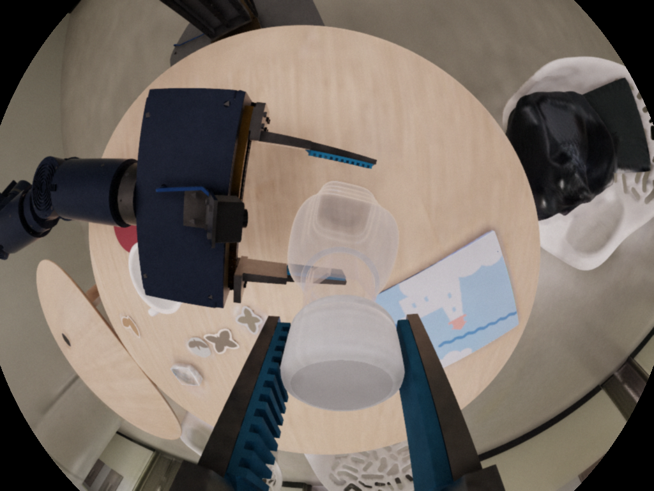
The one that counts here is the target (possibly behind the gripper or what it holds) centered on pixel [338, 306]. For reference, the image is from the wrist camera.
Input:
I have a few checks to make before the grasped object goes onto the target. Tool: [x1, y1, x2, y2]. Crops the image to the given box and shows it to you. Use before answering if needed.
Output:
[240, 210, 450, 420]
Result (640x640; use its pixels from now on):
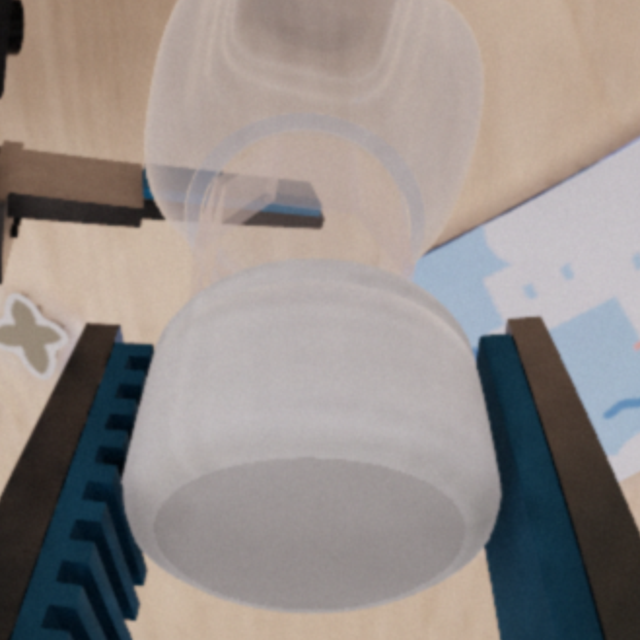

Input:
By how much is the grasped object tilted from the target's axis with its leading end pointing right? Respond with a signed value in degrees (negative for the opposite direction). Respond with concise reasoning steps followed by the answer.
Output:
Leading end at (313, 368)
20 mm back along its center line: (309, 529)
If it were straight, that would be at (307, 512)
The difference has a component of 3.6 px right
At about 11.95 px/mm, that's 3.6 / 11.95 = 0.3 mm
Its tail end leans asin(0.3 / 20) = 1° that way, so its leading end points left
Final answer: -1

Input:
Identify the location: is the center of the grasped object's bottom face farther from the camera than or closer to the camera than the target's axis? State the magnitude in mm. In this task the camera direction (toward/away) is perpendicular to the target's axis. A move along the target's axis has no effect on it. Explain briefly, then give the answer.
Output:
Leading end at (313, 368), target at (299, 295)
Gap along the axis ≈ 11.7 mm
Pushed straight on, it lands at (315, 307)
Its miss has a component of 10.9 px farther from the camera
Scale that way ≈ 7.03 px/mm
Offset = 10.9 / 7.03 = 1.6 mm
Final answer: Farther, 1.6 mm

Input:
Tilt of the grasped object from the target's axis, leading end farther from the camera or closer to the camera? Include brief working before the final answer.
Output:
If it were straight, the grasped object would be seen about 39° from end-on
It's seen about 46° from end-on
Its tail end leans 46 - 39 = 7° farther from the camera, so its leading end points closer to the camera
Final answer: Closer
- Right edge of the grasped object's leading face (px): (462, 369)
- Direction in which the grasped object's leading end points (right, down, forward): [0.06, -0.43, 0.90]
